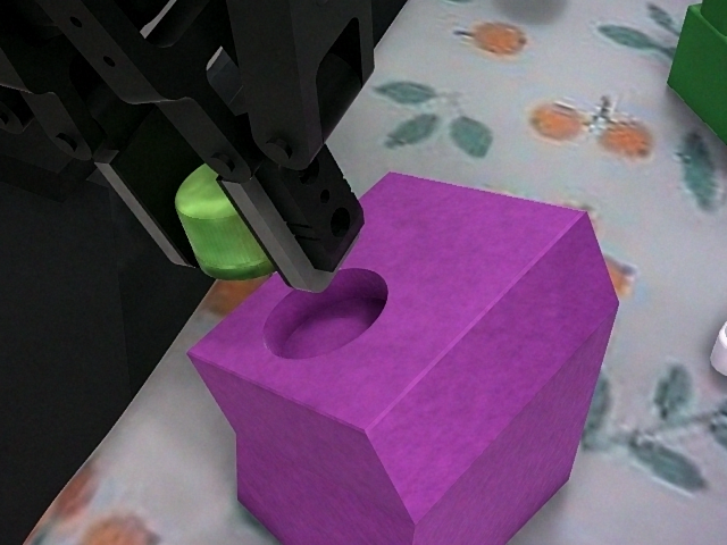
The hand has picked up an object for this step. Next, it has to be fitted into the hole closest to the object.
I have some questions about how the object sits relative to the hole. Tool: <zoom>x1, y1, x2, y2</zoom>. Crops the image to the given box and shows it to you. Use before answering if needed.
<zoom>160, 130, 510, 480</zoom>
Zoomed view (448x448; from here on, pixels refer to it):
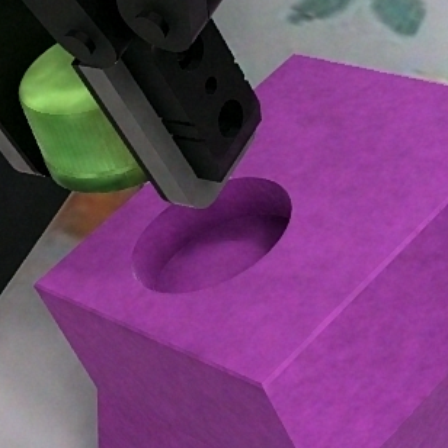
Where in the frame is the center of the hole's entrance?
x=210, y=233
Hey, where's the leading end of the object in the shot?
x=130, y=140
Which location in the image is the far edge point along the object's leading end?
x=111, y=103
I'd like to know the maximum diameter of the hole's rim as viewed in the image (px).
174 px
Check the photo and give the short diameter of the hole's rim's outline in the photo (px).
94 px
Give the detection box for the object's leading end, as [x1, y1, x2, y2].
[49, 91, 211, 194]
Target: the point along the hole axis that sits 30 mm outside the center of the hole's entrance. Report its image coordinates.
x=147, y=113
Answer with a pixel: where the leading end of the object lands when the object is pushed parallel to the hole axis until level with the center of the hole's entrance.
x=203, y=276
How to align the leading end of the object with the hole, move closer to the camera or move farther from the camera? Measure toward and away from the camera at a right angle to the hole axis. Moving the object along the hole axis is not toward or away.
farther
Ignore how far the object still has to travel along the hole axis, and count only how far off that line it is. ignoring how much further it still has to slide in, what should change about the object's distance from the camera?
make it farther
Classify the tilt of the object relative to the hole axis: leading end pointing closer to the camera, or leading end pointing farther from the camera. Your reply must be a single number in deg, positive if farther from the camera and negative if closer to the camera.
2.2
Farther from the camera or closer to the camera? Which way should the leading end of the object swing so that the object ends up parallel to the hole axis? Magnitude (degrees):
closer, 2.2 deg
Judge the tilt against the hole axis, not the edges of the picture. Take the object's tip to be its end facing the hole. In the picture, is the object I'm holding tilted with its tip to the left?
Yes
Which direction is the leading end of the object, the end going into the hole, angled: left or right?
left
